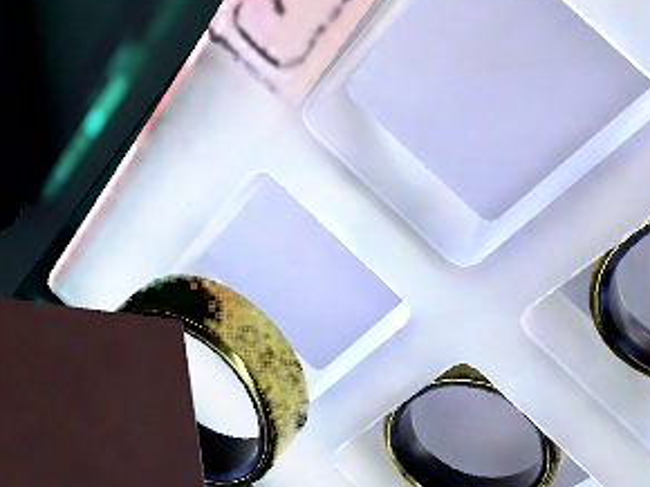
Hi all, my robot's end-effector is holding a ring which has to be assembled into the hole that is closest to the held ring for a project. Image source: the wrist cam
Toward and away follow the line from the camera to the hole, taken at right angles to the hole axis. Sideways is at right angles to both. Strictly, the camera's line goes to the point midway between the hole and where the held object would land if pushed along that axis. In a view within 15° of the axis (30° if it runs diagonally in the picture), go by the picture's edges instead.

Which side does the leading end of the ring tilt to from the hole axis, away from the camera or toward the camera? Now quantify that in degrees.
9° toward
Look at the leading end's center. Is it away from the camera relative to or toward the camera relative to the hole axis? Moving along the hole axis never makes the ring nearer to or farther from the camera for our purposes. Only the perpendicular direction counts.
toward
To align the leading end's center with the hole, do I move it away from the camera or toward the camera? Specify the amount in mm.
9.2 mm away
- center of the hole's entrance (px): (274, 301)
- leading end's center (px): (215, 366)
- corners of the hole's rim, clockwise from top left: (258, 164), (415, 312), (287, 418), (156, 292)
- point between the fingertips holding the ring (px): (22, 363)
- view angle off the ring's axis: 50°
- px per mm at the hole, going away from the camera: 6.0
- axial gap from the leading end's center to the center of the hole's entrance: 28.6 mm
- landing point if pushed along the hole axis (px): (315, 260)
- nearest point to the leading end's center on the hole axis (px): (172, 407)
